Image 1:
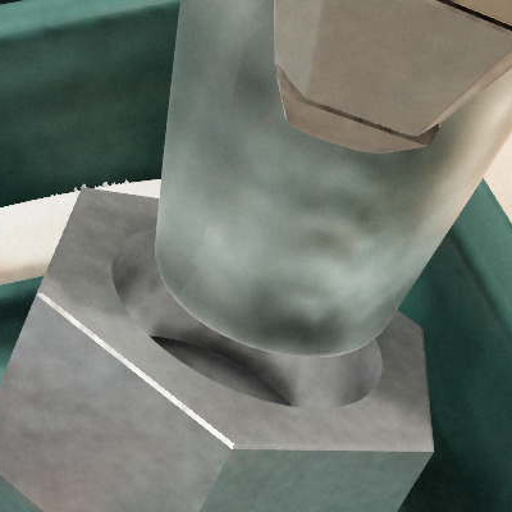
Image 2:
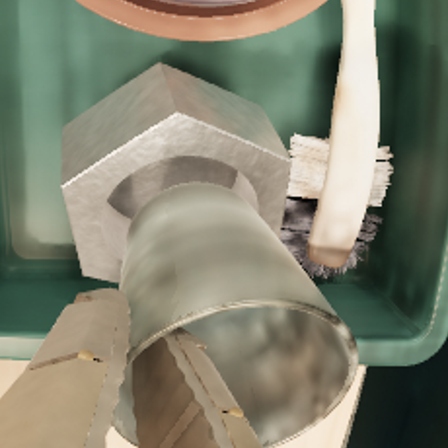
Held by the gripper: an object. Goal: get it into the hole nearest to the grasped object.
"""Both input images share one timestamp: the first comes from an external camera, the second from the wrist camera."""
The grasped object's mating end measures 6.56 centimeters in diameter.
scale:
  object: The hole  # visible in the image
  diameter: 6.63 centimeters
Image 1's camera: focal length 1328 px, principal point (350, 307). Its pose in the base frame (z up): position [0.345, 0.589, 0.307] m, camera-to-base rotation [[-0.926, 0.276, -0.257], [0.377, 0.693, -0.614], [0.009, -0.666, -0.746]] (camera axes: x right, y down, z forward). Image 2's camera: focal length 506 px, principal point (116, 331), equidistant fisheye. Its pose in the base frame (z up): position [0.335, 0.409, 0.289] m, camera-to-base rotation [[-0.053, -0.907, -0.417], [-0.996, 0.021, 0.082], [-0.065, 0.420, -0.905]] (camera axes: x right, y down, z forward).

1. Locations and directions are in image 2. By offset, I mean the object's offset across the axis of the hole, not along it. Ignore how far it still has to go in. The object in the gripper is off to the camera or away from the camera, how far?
Away from the camera, 6 mm.
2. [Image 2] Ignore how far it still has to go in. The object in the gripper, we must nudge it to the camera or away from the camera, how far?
To the camera, 6 mm.
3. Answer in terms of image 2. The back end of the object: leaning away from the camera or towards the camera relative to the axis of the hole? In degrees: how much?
towards, 8 degrees
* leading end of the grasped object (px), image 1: (272, 284)
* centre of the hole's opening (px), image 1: (251, 311)
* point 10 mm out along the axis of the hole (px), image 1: (269, 276)
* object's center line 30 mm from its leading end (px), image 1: (311, 173)
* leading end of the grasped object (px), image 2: (192, 237)
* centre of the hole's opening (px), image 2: (181, 221)
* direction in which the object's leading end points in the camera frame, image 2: [-0.06, -0.72, 0.69]
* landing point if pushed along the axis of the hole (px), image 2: (190, 229)
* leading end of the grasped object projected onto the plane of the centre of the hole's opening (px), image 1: (262, 302)
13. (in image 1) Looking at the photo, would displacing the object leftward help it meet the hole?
Yes
